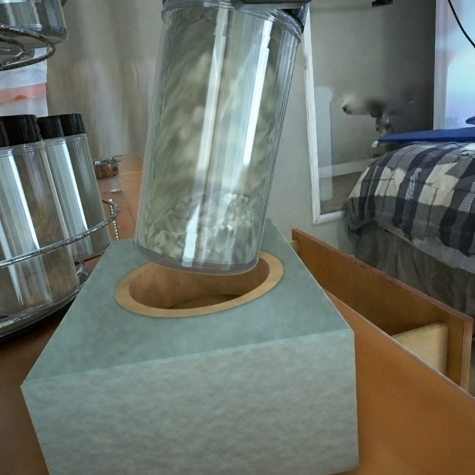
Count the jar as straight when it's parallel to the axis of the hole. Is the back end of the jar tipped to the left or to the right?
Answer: right

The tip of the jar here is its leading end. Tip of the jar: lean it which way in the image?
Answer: Right

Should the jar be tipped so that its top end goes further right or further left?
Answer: left

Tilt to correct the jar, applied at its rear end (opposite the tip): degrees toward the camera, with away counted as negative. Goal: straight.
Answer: 4°

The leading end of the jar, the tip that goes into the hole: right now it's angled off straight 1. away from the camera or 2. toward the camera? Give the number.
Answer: 2
